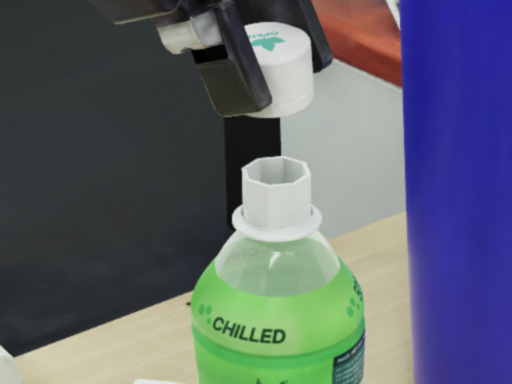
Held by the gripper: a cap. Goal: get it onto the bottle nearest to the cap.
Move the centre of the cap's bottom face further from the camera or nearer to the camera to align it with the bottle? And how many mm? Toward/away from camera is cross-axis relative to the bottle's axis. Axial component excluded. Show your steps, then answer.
Lower end at (269, 95), bottle at (276, 171)
Gap along the axis ≈ 31.4 mm
Pushed straight on, it lands at (270, 178)
Its miss has a component of 7.2 px nearer to the camera
Scale that way ≈ 1.27 px/mm
Offset = 7.2 / 1.27 = 5.7 mm
So: 5.7 mm further

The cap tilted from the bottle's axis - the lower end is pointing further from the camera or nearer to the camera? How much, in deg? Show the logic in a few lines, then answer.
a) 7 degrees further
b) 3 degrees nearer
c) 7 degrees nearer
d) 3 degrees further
Lower end at (269, 95)
20 mm back along its center line: (267, 43)
If it were straight, that would be at (268, 40)
The difference has a component of 2.7 px nearer to the camera
At about 1.09 px/mm, that's 2.7 / 1.09 = 2.5 mm
Its tail end leans asin(2.5 / 20) = 7° that way, so its lower end points further from the camera
So: a
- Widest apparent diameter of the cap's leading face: 88 px
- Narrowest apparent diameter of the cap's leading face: 44 px
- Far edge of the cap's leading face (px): (269, 74)
